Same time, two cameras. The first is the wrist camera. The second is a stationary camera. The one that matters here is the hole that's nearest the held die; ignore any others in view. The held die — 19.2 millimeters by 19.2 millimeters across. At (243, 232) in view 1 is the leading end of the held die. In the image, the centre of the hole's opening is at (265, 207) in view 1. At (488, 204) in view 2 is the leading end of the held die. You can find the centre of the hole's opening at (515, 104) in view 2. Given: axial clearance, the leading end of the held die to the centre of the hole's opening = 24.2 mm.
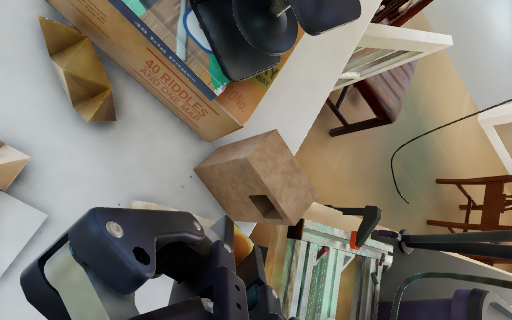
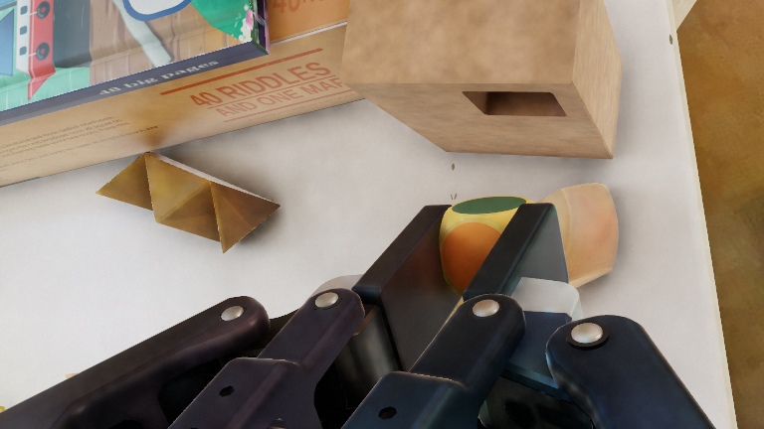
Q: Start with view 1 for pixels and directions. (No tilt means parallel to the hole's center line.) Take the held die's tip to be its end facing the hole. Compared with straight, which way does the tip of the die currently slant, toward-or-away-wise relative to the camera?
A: Toward the camera
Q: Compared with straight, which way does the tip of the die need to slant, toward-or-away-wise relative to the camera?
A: Away from the camera
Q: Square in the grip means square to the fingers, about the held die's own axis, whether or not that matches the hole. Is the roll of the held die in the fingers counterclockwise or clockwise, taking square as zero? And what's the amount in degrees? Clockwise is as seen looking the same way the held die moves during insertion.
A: clockwise, 1°
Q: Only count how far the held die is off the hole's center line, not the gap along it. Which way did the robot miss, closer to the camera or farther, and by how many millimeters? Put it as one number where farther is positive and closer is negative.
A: -5.3 mm
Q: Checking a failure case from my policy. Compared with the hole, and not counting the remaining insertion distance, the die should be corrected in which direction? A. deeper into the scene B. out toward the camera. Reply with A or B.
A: A
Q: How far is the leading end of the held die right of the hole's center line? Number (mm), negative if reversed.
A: 0.2
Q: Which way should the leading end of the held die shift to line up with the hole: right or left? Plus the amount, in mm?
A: left, 0.2 mm
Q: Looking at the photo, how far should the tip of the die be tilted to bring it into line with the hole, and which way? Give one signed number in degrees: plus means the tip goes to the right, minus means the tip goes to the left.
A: -4°
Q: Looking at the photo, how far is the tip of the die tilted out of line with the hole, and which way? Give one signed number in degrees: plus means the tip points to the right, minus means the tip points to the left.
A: 4°
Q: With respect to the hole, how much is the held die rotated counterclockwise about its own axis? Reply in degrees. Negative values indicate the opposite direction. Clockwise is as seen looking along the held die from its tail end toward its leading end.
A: 5
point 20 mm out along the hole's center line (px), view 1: (245, 229)
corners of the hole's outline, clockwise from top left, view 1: (247, 195), (266, 194), (283, 219), (264, 218)
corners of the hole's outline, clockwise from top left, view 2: (460, 91), (551, 92), (568, 116), (485, 115)
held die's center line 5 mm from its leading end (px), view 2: (490, 226)
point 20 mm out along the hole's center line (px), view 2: (506, 190)
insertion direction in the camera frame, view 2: [0.13, -0.99, 0.09]
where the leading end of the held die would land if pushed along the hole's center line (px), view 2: (500, 98)
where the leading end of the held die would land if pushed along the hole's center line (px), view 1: (267, 204)
